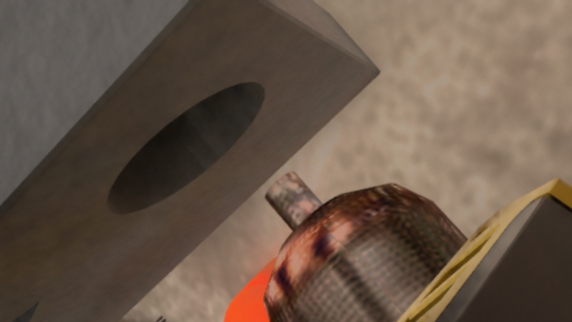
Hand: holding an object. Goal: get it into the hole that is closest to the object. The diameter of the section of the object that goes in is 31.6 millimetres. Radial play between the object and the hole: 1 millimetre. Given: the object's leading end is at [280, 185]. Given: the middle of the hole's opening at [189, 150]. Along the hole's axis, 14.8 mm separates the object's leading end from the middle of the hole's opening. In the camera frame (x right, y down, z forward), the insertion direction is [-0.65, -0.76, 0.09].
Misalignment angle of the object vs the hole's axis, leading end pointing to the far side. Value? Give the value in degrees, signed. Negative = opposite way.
6
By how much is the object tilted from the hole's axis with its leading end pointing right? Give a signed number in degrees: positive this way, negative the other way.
0
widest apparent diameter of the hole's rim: 197 px
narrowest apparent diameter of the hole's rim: 59 px
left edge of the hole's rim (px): [113, 213]
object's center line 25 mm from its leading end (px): [375, 296]
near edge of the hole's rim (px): [164, 126]
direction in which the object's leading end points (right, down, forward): [-0.64, -0.74, 0.20]
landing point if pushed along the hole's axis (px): [225, 121]
